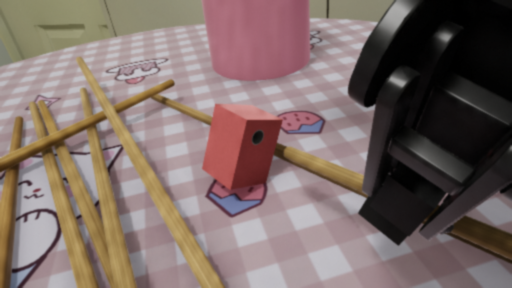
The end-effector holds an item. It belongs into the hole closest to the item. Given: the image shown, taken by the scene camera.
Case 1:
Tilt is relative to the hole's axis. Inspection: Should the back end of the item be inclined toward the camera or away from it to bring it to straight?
The back end should be inclined 2.7° away from the camera.

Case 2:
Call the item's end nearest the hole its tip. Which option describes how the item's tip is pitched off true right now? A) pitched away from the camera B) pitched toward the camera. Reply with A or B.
A

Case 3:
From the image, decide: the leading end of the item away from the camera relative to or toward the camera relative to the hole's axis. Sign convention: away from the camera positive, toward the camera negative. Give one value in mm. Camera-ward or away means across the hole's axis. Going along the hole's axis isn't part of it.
0

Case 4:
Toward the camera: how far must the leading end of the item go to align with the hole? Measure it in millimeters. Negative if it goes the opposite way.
0

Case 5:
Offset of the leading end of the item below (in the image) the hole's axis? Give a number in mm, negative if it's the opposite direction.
-1

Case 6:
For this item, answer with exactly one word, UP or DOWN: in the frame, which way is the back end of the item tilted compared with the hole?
UP

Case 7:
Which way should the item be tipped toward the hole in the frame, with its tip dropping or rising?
rising
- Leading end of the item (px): (286, 151)
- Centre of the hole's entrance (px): (257, 137)
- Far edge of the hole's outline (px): (261, 139)
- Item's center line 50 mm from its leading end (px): (403, 200)
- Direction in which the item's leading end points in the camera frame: [-0.67, -0.29, 0.68]
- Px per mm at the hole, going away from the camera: 1.5
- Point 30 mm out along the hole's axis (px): (309, 165)
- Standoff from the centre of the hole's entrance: 17 mm
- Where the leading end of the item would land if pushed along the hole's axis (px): (258, 136)
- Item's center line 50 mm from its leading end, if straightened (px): (400, 213)
